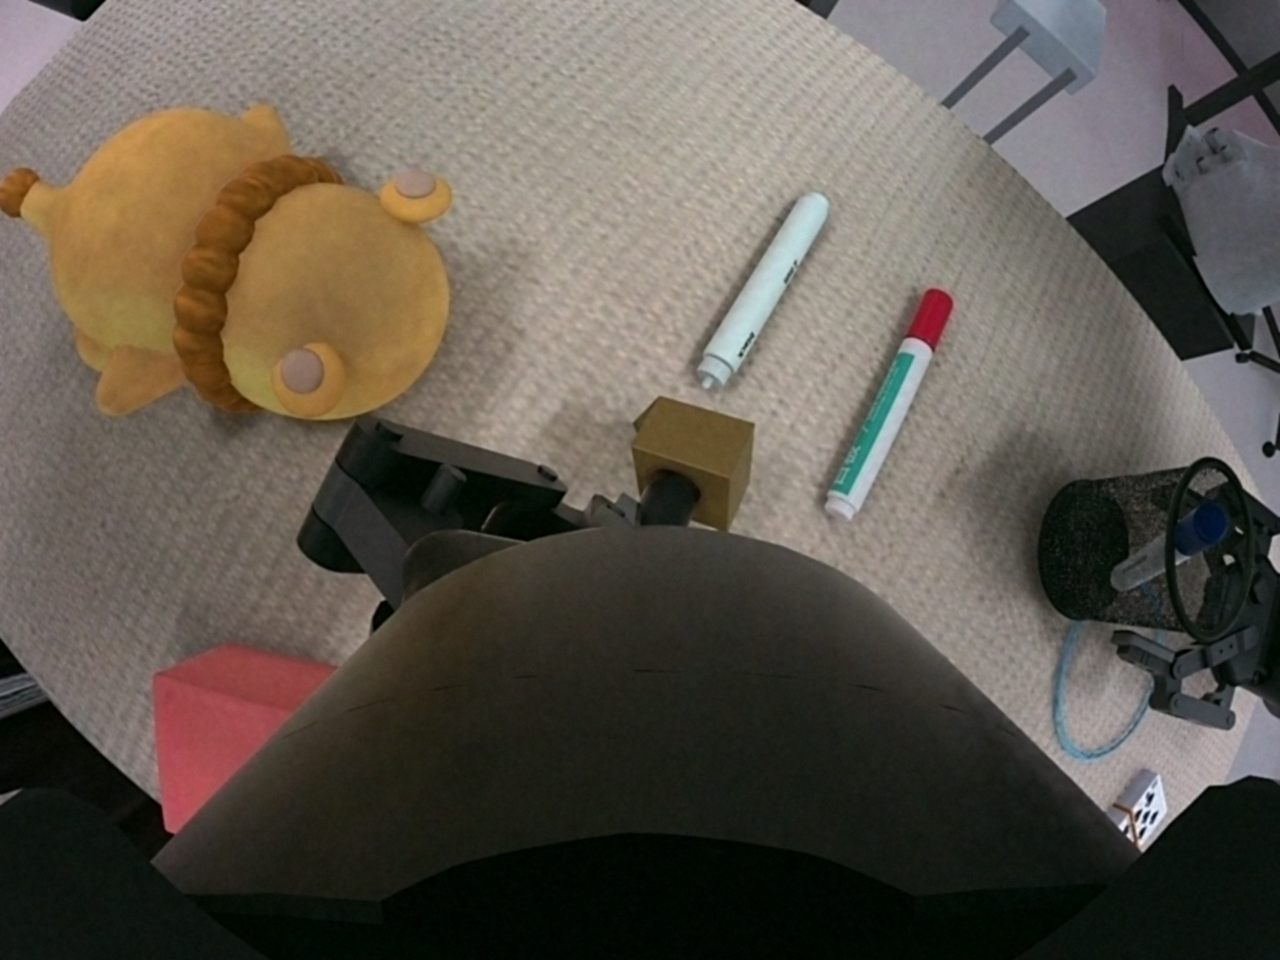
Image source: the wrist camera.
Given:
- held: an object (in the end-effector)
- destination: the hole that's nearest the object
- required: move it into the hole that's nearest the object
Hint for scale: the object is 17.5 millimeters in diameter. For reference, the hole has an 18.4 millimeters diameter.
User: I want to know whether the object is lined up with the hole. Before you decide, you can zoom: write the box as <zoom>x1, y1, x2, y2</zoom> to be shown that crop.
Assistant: <zoom>610, 440, 720, 550</zoom>
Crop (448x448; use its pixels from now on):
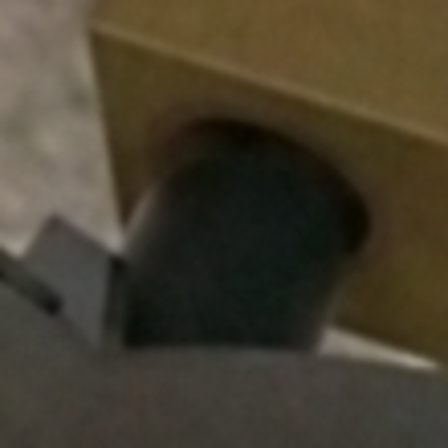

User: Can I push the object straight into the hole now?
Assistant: Not yet. Tilt the object's tail end 2.7 deg to the left and 27.0 deg further from the camera, pivoting on its leading end. Then push it straight in.
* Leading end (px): [242, 240]
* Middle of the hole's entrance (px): [266, 190]
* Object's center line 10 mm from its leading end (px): [214, 308]
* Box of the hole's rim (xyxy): [164, 117, 370, 259]
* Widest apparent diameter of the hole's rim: 225 px
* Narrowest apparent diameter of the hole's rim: 111 px
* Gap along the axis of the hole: 5 mm
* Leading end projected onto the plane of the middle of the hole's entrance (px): [267, 192]
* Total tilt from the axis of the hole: 27.1 deg
